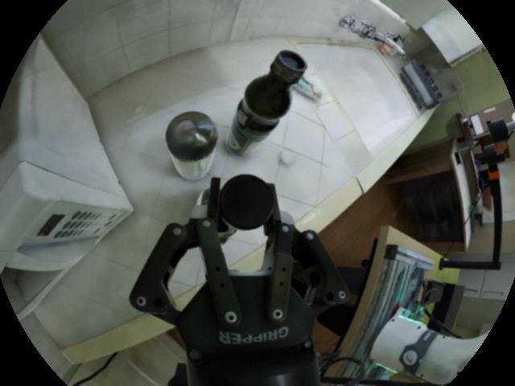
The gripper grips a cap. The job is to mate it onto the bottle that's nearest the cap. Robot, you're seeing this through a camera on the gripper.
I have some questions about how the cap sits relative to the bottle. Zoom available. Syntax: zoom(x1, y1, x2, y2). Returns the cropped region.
zoom(170, 120, 300, 250)
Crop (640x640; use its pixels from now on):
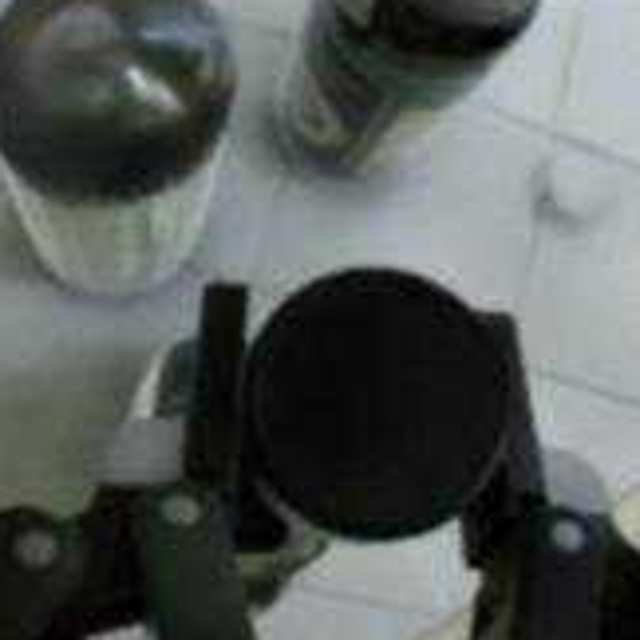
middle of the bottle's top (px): (257, 473)
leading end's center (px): (361, 414)
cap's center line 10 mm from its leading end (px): (374, 406)
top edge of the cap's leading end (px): (361, 287)
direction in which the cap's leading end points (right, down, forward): [-0.26, 0.18, 0.95]
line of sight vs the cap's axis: 13°
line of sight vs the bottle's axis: 6°
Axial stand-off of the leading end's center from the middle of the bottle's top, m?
Hard to tell when looking along the axis: probably 0.0170 to 0.0350 m. A look from the side would help.
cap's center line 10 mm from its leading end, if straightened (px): (376, 408)
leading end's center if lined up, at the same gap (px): (278, 471)
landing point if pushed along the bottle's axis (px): (326, 426)
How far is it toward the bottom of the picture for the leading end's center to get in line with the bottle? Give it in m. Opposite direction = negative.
0.0090
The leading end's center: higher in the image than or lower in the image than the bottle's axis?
higher
